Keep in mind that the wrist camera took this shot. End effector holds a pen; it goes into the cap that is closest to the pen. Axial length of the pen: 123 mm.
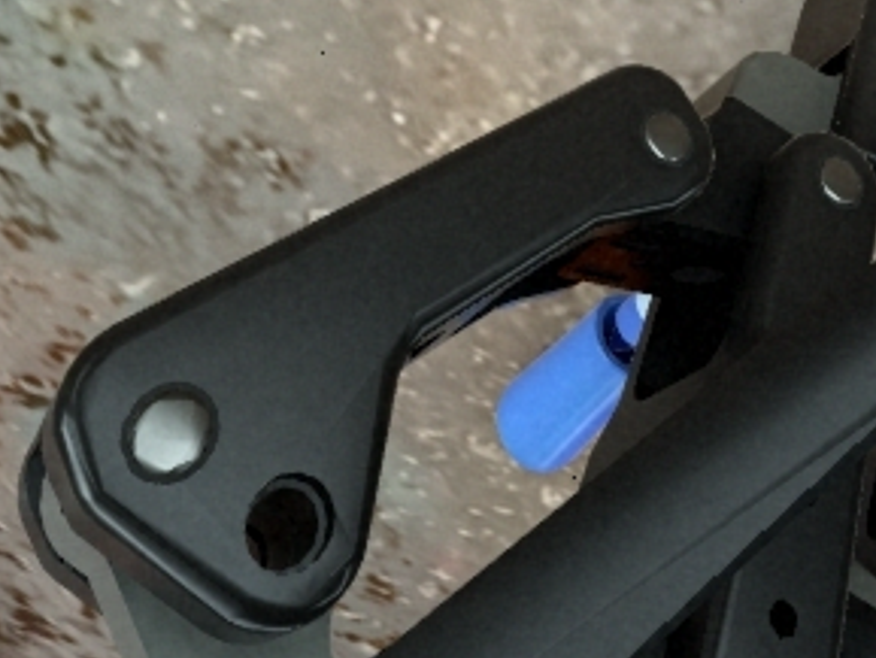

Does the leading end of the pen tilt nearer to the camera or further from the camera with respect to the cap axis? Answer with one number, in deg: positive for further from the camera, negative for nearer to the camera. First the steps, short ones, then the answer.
If it were straight, the pen would be seen about 39° from end-on
It's seen about 43° from end-on
Its back end leans 43 - 39 = 4° further from the camera, so its leading end points nearer to the camera
Answer: -4

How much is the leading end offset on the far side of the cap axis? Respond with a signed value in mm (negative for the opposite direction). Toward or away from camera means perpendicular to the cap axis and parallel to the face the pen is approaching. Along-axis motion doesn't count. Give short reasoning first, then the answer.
Leading end at [613, 346], cap at [631, 333]
Gap along the axis ≈ 3.5 mm
Pushed straight in, it lands at [603, 356]
Its miss has a component of 36.3 px nearer to the camera
Scale that way ≈ 4.79 px/mm
Offset = 36.3 / 4.79 = 7.6 mm
Answer: -7.6
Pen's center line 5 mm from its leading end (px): [629, 331]
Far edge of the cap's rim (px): [649, 315]
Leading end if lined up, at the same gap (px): [641, 324]
